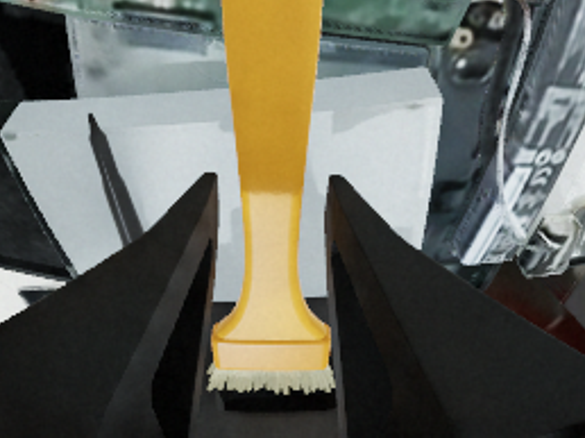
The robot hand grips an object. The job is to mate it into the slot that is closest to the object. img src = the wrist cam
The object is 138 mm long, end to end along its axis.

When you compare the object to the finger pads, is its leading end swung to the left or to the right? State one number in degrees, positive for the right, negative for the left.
1

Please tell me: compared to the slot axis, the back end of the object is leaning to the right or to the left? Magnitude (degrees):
right, 8 deg

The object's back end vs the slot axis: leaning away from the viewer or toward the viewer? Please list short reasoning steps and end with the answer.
If it were straight, the object would be seen about 24° from end-on
It's seen about 35° from end-on
Its back end leans 35 - 24 = 11° away from the viewer, so its leading end points toward the viewer
=> away
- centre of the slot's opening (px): (281, 396)
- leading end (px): (271, 384)
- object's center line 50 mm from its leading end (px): (272, 268)
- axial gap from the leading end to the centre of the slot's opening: 6.6 mm
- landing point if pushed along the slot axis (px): (273, 392)
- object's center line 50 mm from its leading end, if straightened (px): (249, 301)
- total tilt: 13 deg
